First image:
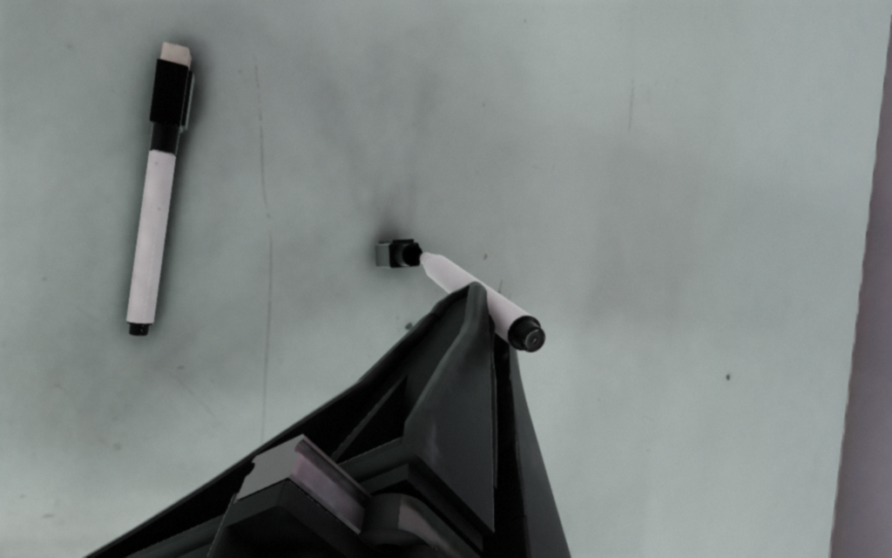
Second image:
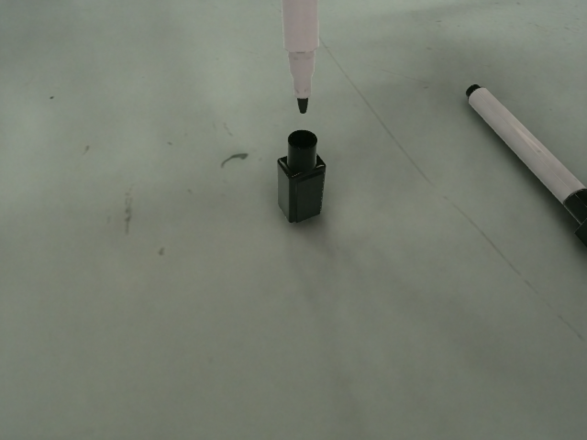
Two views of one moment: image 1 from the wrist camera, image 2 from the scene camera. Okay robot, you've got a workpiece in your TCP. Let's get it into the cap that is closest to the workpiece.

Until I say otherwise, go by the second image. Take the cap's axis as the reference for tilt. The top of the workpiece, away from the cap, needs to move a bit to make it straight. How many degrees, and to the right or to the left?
4° to the right
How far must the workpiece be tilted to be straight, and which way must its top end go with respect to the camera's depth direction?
13 degrees, top end toward the camera
